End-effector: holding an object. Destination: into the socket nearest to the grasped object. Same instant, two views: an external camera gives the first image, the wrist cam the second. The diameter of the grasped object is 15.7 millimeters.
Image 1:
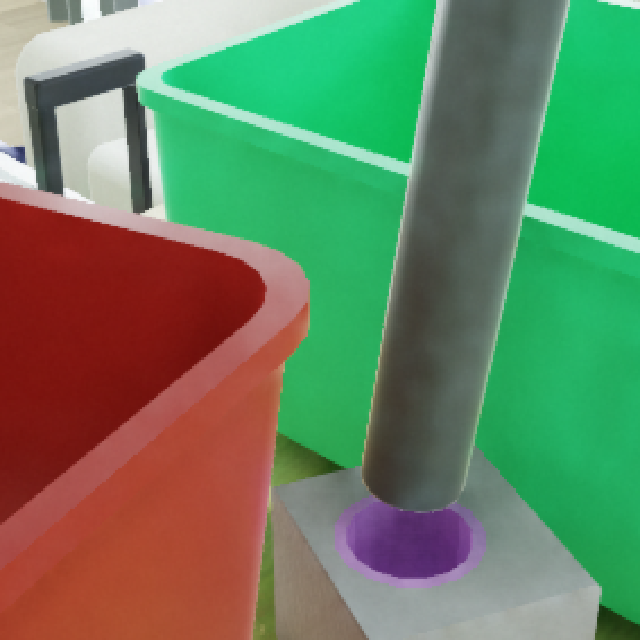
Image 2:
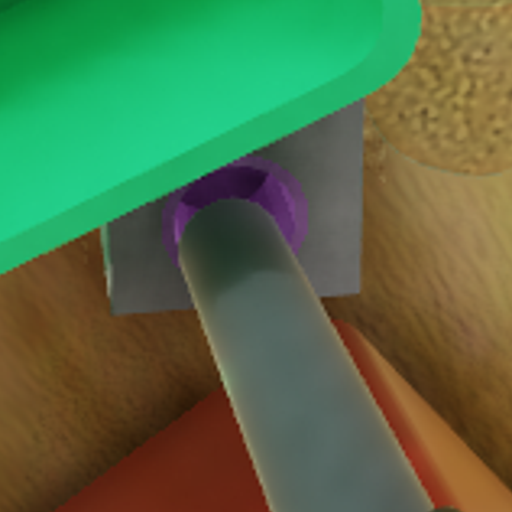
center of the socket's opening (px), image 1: (409, 536)
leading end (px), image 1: (410, 485)
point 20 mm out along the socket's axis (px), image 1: (413, 430)
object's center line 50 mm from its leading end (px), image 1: (467, 187)
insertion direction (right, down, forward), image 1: [0.04, 0.85, 0.53]
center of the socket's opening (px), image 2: (235, 222)
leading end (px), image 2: (227, 243)
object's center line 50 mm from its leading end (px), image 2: (303, 407)
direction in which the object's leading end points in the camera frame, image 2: [-0.15, -0.28, 0.95]
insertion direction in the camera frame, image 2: [-0.11, -0.39, 0.91]
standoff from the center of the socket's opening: 0.8 cm
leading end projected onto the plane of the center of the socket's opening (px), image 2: (220, 217)
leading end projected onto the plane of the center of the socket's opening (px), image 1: (409, 526)

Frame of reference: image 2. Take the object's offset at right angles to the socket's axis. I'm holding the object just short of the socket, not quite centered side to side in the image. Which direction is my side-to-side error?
Leftward.

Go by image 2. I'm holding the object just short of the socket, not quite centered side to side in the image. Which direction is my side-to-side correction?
Rightward.

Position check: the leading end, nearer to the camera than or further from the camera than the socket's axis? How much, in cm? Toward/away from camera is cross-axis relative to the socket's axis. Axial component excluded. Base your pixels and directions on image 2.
nearer, 0.2 cm

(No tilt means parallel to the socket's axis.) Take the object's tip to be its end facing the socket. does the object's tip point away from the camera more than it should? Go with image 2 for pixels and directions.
yes

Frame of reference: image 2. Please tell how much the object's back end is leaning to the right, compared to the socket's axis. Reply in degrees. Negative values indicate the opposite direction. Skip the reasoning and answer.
4

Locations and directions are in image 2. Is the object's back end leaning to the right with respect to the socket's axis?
yes
